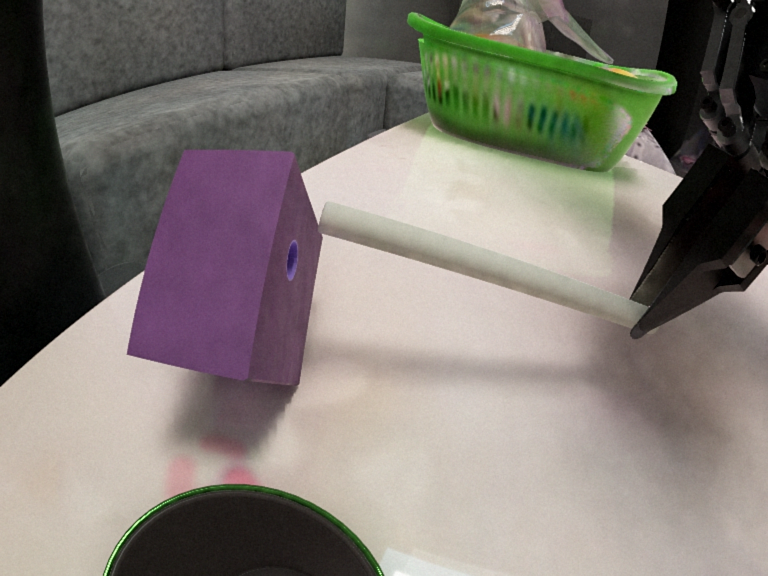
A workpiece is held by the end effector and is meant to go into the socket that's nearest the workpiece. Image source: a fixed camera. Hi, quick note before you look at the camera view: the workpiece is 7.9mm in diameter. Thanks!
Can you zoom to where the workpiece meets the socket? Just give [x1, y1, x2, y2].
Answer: [250, 120, 450, 320]
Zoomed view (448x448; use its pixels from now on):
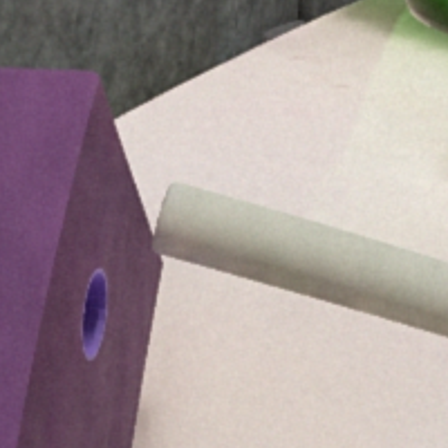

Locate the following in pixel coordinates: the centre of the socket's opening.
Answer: (95, 314)

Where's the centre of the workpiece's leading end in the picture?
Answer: (161, 216)

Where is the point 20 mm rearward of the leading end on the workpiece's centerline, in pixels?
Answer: (341, 267)

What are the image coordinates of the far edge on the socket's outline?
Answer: (105, 312)

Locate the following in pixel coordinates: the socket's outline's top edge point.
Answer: (99, 271)

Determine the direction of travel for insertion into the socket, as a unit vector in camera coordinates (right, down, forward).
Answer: [-0.99, -0.12, 0.02]

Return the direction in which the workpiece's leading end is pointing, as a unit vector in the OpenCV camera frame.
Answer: [-0.96, -0.27, -0.11]

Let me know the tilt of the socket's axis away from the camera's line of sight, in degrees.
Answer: 75

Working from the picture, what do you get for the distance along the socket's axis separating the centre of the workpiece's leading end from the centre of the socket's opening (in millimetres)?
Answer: 5.1

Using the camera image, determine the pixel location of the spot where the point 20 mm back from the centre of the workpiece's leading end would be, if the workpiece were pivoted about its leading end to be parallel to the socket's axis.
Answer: (349, 235)

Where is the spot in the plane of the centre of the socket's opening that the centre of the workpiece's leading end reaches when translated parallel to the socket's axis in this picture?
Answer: (114, 212)

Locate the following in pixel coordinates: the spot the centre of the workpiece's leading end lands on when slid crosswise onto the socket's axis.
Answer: (143, 319)

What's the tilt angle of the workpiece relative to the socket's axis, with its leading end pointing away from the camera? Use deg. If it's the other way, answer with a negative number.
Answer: -6

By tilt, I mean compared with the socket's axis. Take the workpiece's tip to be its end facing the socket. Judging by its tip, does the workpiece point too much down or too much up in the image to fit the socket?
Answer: up

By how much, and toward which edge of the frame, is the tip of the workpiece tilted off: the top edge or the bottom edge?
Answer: 10° toward the top edge

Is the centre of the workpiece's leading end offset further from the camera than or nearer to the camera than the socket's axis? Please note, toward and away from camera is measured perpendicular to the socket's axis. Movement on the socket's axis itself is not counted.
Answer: Further
